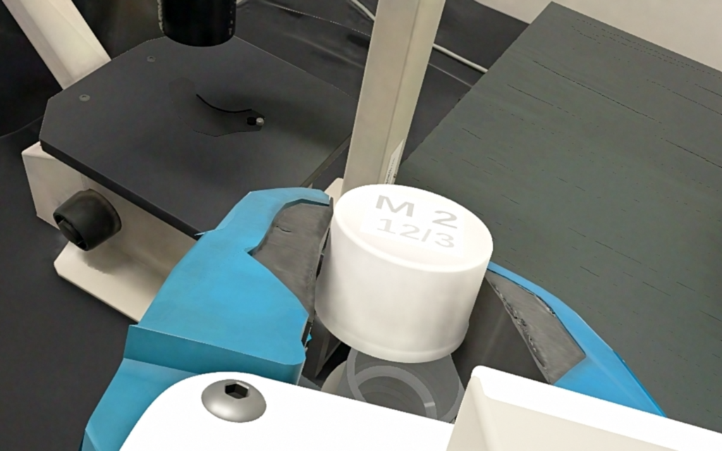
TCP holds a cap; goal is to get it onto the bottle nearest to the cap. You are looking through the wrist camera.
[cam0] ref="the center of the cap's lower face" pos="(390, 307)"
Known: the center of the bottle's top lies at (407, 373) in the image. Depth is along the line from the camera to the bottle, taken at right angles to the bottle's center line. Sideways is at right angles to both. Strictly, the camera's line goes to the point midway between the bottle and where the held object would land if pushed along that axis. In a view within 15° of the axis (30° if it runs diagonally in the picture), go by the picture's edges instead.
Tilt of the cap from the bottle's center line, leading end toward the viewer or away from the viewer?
Toward
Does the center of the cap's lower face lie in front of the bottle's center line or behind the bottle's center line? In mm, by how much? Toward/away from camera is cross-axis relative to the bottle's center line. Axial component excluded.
Behind, 3 mm
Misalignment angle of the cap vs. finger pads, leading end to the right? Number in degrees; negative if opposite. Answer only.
+2
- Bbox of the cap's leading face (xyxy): [313, 263, 466, 362]
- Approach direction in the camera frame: [-0.18, 0.66, 0.72]
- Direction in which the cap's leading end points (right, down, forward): [-0.20, 0.85, 0.49]
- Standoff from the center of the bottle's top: 21 mm
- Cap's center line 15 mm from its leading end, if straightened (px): (403, 273)
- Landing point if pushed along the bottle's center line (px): (374, 348)
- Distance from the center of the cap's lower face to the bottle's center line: 12 mm
